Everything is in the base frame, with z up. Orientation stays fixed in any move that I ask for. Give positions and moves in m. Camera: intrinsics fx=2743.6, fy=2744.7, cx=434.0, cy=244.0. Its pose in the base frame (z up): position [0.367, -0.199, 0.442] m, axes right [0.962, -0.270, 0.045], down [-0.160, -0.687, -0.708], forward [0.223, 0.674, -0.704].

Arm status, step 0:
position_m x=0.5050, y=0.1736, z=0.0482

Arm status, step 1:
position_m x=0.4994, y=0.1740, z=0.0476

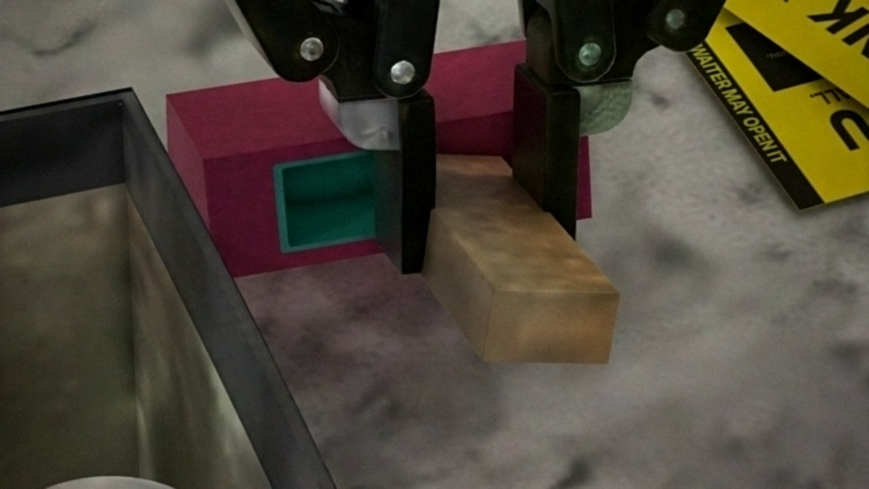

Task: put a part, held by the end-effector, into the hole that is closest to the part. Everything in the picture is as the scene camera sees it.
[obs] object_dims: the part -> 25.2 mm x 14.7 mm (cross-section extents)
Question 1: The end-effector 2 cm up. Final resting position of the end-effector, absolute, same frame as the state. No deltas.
x=0.4994, y=0.1740, z=0.0676
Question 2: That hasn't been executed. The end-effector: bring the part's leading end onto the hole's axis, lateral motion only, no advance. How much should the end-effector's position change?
x=-0.0191, y=0.0002, z=0.0005
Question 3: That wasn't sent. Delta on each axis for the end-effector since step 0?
x=-0.0056, y=0.0004, z=-0.0006
